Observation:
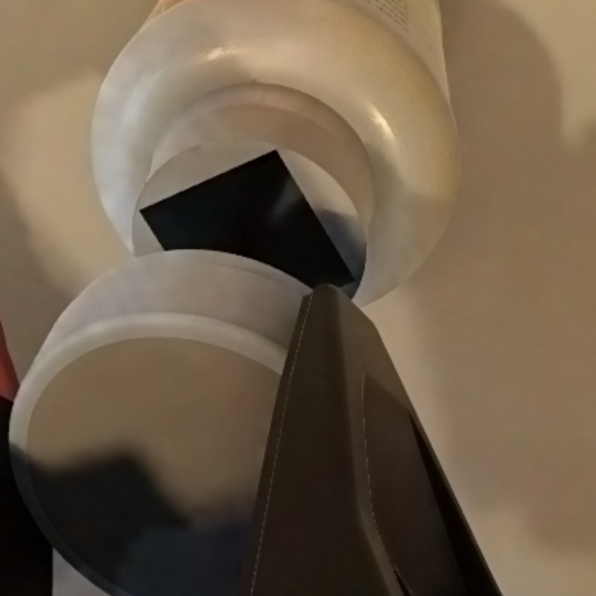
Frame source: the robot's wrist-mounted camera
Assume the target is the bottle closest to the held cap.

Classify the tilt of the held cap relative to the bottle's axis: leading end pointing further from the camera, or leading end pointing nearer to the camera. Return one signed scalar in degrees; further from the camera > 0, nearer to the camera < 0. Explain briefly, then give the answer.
If it were straight, the held cap would be seen about 39° from end-on
It's seen about 38° from end-on
Its tail end leans 39 - 38 = 1° nearer to the camera, so its leading end points further from the camera
So: +1
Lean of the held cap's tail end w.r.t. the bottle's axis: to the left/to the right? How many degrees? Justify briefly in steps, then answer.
Leading end at (211, 397)
10 mm back along its center line: (195, 456)
If it were straight, that would be at (196, 458)
The difference has a component of 2.2 px to the left
At about 9.72 px/mm, that's 2.2 / 9.72 = 0.2 mm
Its tail end leans asin(0.2 / 10) = 1° that way, so its leading end points to the right
So: Left, 1 degree
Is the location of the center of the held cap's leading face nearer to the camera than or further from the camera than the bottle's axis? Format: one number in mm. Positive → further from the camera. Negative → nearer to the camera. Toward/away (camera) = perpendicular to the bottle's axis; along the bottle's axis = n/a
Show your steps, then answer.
Leading end at (211, 397), bottle at (245, 245)
Gap along the axis ≈ 24.1 mm
Pushed straight on, it lands at (239, 284)
Its miss has a component of 39.5 px further from the camera
Scale that way ≈ 6.38 px/mm
Offset = 39.5 / 6.38 = 6.2 mm
So: +6.2
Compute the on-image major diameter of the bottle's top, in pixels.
238 px
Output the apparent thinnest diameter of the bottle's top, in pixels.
198 px
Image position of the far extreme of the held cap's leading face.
(180, 522)
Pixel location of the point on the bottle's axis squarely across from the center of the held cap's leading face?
(218, 353)
